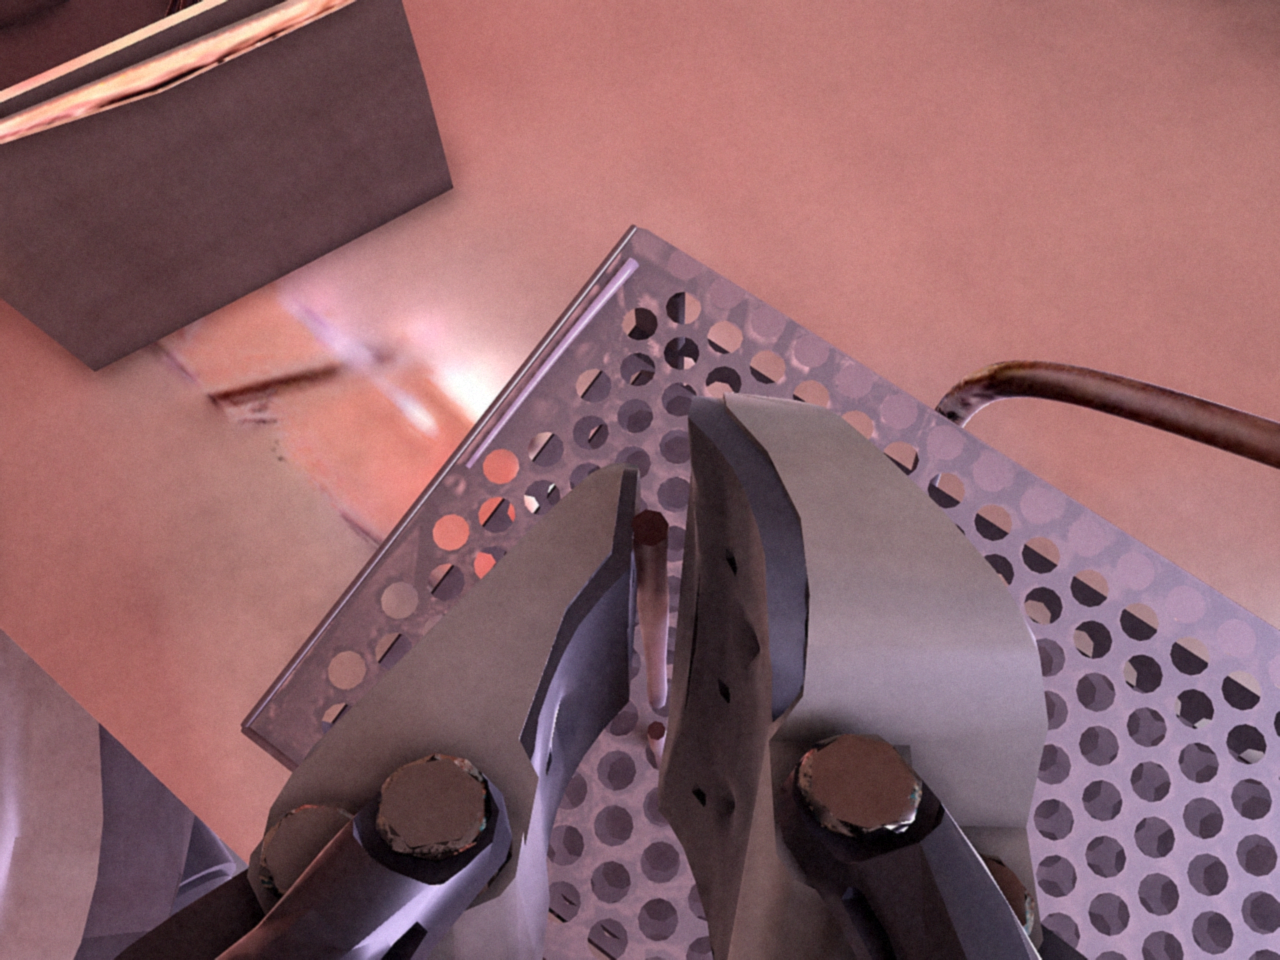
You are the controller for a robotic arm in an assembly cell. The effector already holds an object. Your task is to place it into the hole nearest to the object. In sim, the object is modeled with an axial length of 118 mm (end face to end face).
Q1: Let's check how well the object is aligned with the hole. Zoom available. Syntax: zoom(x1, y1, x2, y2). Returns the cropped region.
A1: zoom(570, 660, 690, 780)
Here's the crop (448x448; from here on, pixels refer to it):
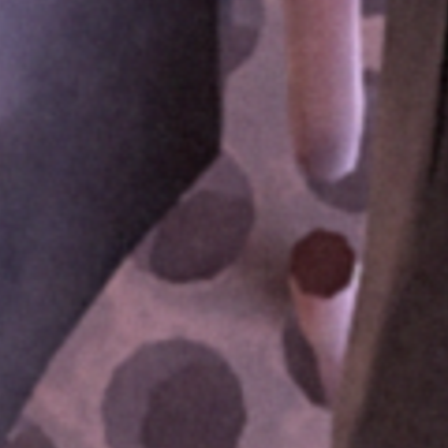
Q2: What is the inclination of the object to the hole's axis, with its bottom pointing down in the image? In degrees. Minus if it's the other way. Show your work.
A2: Bottom at [326, 149]
30 mm back along its center line: [322, 56]
If it were straight, that would be at [316, 92]
The difference has a component of 36.1 px up in the image
At about 22.96 px/mm, that's 36.1 / 22.96 = 1.6 mm
Its rear end leans asin(1.6 / 30) = 3° that way, so its bottom points down in the image
=> 3
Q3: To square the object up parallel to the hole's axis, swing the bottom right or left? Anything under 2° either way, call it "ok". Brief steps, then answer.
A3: Bottom at [326, 149]
30 mm back along its center line: [322, 56]
If it were straight, that would be at [316, 92]
The difference has a component of 6.1 px right
At about 22.75 px/mm, that's 6.1 / 22.75 = 0.3 mm
Its rear end leans asin(0.3 / 30) = 1° that way, so its bottom points left
=> ok
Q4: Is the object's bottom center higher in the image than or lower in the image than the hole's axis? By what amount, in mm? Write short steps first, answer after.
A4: Bottom at [326, 149], hole at [363, 141]
Gap along the axis ≈ 24.5 mm
Pushed straight in, it lands at [333, 185]
Its miss has a component of 43.6 px down in the image
Scale that way ≈ 18.14 px/mm
Offset = 43.6 / 18.14 = 2.4 mm
=> lower, 2.4 mm
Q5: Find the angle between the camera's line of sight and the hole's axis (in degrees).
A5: 5°
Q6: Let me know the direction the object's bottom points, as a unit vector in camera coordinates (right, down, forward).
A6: [0.02, 0.31, 0.95]
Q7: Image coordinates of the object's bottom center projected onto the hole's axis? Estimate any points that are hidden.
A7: [359, 101]
